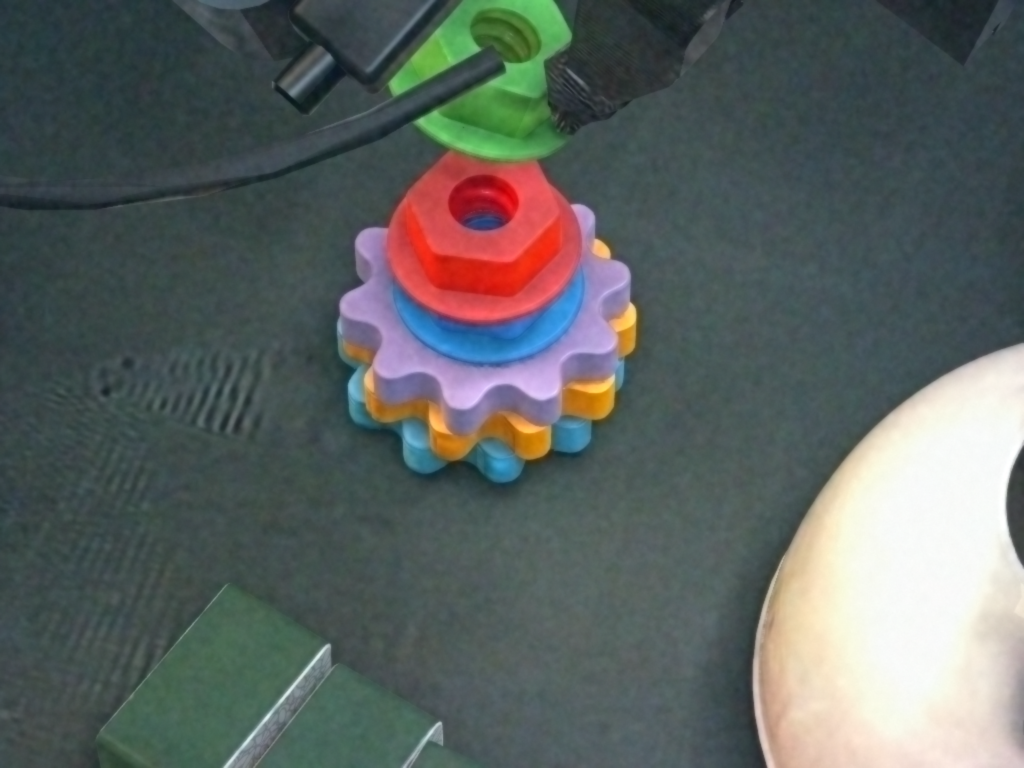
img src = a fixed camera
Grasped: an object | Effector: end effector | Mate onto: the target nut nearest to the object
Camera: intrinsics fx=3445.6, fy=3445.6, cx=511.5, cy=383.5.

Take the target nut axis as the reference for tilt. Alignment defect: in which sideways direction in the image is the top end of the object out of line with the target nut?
Right
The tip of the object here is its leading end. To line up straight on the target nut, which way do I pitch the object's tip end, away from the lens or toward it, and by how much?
Away from the lens, 4°
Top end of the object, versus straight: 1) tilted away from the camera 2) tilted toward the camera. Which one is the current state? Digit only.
1
